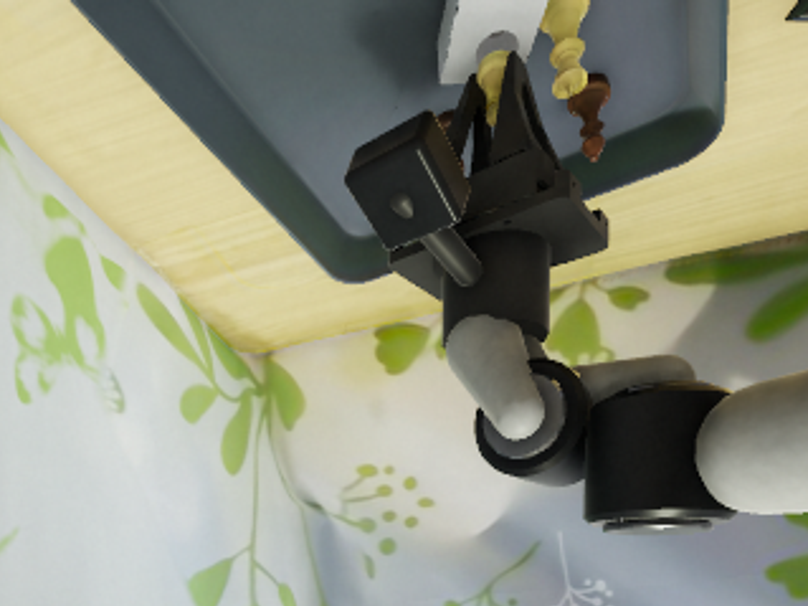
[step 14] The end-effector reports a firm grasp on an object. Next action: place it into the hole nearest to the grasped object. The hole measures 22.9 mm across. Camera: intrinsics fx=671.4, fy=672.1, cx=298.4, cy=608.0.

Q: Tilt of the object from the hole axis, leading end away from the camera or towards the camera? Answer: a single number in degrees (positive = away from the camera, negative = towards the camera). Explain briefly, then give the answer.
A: If it were straight, the object would be seen about 46° from end-on
It's seen about 48° from end-on
Its back end leans 48 - 46 = 2° away from the camera, so its leading end points towards the camera
Answer: -2
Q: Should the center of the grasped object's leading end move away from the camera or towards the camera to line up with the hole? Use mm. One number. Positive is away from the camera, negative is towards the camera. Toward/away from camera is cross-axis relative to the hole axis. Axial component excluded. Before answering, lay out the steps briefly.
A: Leading end at (497, 66), hole at (496, 51)
Gap along the axis ≈ 10.0 mm
Pushed straight in, it lands at (496, 50)
Its miss has a component of 0.6 px towards the camera
Scale that way ≈ 1.62 px/mm
Offset = 0.6 / 1.62 = 0.4 mm
Answer: 0.4
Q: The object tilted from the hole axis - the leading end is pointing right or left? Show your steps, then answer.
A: Leading end at (497, 66)
30 mm back along its center line: (495, 119)
If it were straight, that would be at (500, 116)
The difference has a component of 5.3 px left
At about 2.0 px/mm, that's 5.3 / 2.0 = 2.6 mm
Its back end leans asin(2.6 / 30) = 5° that way, so its leading end points right
Answer: Right
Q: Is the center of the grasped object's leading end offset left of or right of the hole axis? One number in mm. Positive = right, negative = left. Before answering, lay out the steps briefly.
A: Leading end at (497, 66), hole at (496, 51)
Gap along the axis ≈ 10.0 mm
Pushed straight in, it lands at (496, 50)
Its miss has a component of 0.5 px left
Scale that way ≈ 1.99 px/mm
Offset = 0.5 / 1.99 = 0.3 mm
Answer: -0.3
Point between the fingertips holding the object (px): (497, 68)
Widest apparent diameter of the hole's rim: 48 px
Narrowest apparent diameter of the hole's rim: 34 px
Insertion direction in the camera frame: [-0.02, -0.99, 0.13]
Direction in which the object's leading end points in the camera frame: [0.05, -1.00, 0.06]
